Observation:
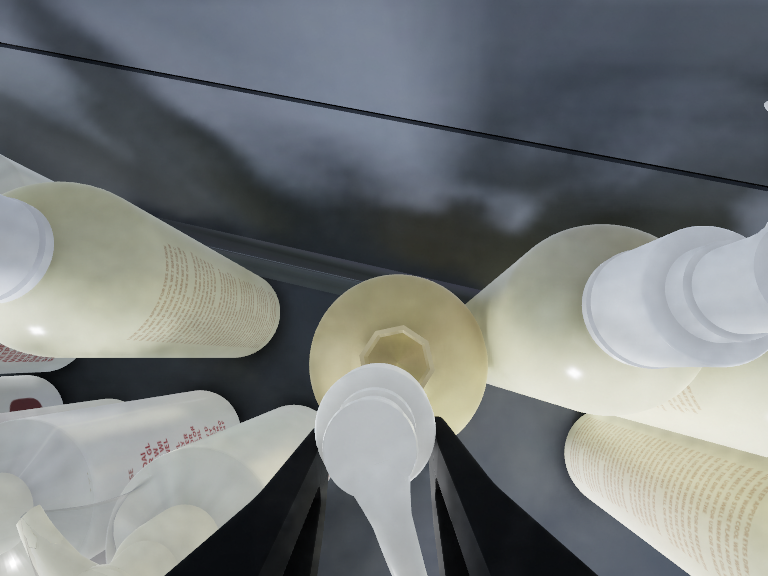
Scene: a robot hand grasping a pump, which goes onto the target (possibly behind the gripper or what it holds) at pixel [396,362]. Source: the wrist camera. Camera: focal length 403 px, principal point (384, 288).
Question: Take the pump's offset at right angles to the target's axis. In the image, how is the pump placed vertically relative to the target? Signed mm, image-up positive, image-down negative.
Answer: -14.6 mm
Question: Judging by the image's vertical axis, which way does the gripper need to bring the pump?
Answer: Up
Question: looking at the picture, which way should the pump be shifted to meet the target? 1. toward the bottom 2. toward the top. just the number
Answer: 2
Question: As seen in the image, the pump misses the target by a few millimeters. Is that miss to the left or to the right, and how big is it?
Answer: To the left, 5.0 mm
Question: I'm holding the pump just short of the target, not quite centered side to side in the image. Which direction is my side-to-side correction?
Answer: Rightward.
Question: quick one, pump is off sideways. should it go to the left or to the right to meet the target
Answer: to the right
